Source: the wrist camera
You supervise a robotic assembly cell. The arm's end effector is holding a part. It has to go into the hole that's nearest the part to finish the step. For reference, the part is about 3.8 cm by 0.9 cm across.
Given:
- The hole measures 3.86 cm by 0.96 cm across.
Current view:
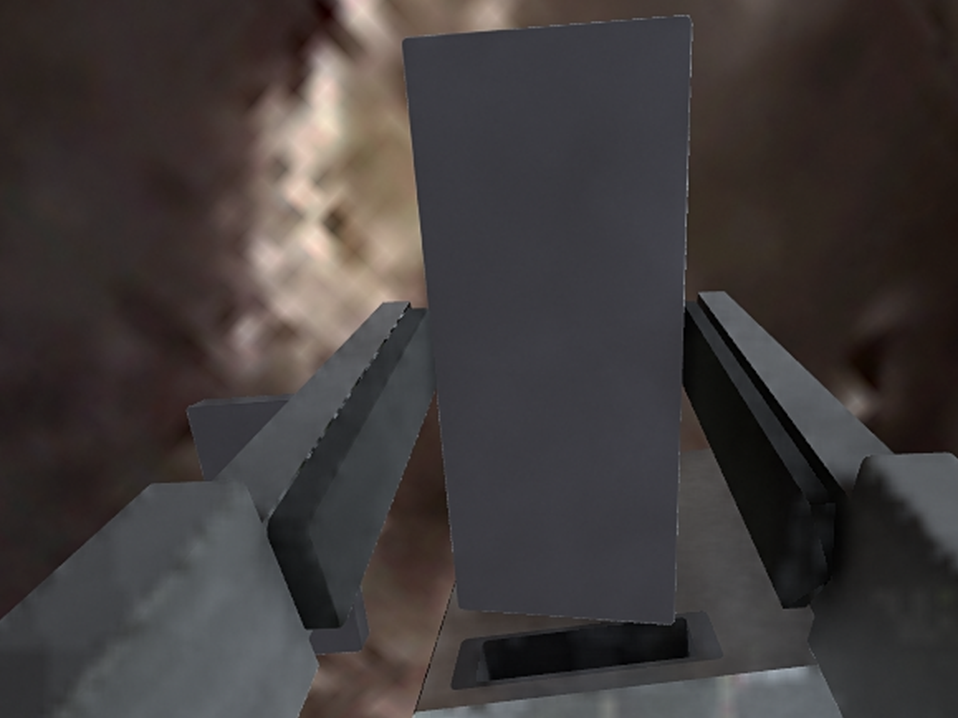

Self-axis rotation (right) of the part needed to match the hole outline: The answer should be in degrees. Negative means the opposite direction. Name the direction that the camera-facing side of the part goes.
9
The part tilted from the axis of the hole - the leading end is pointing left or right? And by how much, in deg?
left, 5 degrees
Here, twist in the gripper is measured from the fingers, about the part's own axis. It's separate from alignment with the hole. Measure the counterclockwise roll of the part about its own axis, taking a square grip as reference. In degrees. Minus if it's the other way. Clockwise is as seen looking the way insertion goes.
-9
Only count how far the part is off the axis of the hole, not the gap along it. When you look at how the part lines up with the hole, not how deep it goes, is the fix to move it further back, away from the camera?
No
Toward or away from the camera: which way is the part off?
Away from the camera
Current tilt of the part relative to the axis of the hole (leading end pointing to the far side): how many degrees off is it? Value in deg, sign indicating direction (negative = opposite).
2
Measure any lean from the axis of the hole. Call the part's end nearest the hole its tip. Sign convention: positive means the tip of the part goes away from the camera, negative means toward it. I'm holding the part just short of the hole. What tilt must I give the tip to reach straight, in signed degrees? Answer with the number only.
-2
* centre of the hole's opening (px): [585, 648]
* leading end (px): [566, 601]
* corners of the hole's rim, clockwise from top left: [483, 640], [685, 616], [698, 656], [475, 682]
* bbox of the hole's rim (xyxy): [475, 616, 698, 682]
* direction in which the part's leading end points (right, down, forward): [0.03, 0.96, 0.26]
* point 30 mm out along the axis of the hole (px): [564, 498]
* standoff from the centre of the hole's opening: 9 mm
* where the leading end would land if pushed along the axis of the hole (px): [572, 641]
